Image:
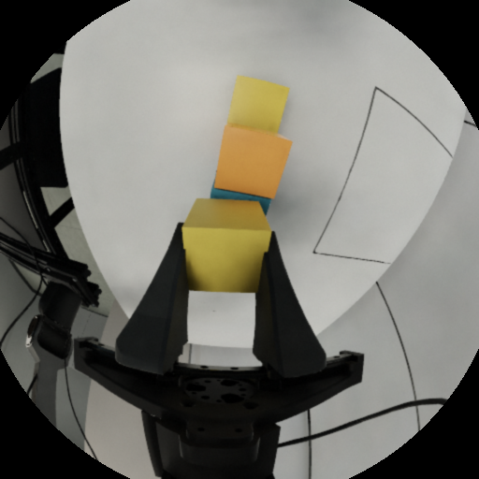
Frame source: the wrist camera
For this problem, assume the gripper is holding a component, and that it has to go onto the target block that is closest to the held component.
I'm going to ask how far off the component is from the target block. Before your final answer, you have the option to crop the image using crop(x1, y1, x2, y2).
crop(170, 130, 330, 290)
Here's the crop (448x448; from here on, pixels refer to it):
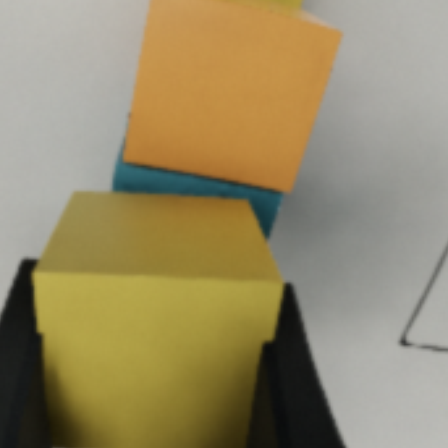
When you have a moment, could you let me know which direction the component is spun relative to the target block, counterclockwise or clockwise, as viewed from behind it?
Counterclockwise
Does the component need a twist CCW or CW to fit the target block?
It needs a 7° twist CW.
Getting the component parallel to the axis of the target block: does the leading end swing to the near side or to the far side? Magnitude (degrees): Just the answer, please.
near side, 9°
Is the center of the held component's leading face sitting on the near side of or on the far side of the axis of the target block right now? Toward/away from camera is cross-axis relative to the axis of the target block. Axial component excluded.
far side
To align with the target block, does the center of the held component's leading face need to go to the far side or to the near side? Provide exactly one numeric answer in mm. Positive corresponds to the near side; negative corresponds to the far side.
+2.1
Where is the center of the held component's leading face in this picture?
(156, 272)
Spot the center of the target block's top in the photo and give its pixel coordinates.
(184, 249)
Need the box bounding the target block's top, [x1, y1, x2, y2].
[96, 162, 284, 321]
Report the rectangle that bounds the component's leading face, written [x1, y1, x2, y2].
[73, 190, 248, 343]
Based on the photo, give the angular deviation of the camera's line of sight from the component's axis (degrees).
27°
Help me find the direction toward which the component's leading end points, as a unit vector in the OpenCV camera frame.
[-0.05, -0.52, 0.85]
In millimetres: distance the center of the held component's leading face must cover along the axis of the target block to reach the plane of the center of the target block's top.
7.5 mm
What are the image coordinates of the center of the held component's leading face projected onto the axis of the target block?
(183, 267)
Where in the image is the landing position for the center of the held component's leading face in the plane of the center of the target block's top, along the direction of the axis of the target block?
(158, 255)
